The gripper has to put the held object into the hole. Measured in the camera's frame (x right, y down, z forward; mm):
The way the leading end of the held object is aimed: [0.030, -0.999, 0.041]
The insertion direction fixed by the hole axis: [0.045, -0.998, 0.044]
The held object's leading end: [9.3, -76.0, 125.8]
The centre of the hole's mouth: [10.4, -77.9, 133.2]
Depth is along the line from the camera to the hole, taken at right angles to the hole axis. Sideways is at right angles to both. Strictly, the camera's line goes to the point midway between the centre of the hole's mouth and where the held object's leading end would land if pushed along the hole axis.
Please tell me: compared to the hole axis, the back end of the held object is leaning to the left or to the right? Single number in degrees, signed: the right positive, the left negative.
1

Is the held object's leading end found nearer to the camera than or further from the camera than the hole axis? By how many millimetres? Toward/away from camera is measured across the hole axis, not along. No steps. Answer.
7.4 mm nearer

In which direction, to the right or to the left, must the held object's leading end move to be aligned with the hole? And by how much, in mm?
0.7 mm right
